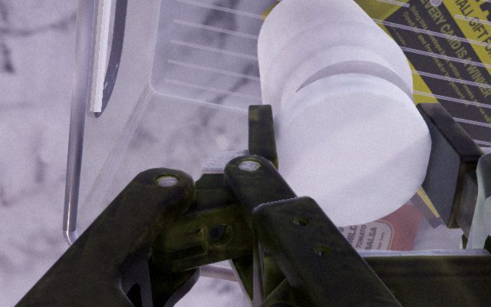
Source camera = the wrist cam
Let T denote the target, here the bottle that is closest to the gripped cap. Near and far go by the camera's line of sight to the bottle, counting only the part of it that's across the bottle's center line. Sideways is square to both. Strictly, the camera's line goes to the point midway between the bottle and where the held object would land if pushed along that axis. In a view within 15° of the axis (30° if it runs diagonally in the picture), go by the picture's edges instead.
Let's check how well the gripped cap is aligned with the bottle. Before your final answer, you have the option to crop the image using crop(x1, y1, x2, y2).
crop(240, 30, 480, 270)
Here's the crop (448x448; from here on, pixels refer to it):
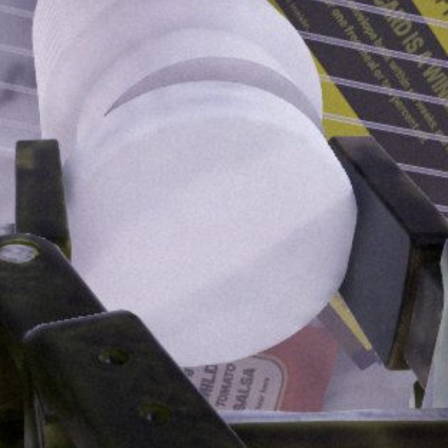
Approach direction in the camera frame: [-0.01, -0.45, 0.90]
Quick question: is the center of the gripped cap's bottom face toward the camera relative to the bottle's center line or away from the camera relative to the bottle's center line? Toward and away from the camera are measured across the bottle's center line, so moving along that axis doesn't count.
Away
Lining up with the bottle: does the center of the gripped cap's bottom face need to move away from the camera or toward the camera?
Toward
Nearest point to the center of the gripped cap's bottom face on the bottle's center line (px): (213, 190)
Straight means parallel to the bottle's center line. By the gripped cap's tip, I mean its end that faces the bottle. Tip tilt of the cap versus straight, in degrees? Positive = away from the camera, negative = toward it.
-5°
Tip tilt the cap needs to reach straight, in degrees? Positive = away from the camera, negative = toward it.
+5°
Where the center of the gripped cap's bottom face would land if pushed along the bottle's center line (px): (186, 196)
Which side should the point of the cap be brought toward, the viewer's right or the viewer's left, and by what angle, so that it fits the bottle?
The viewer's left, 2°
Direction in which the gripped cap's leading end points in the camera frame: [-0.01, -0.53, 0.85]
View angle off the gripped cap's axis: 33°
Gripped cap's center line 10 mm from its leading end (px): (204, 245)
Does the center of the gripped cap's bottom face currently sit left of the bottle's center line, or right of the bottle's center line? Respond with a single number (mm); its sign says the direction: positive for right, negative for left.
-4.2
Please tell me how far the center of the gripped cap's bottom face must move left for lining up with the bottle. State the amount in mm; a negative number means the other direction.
-4.2
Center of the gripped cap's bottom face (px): (193, 212)
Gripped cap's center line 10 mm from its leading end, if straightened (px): (204, 240)
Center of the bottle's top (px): (205, 174)
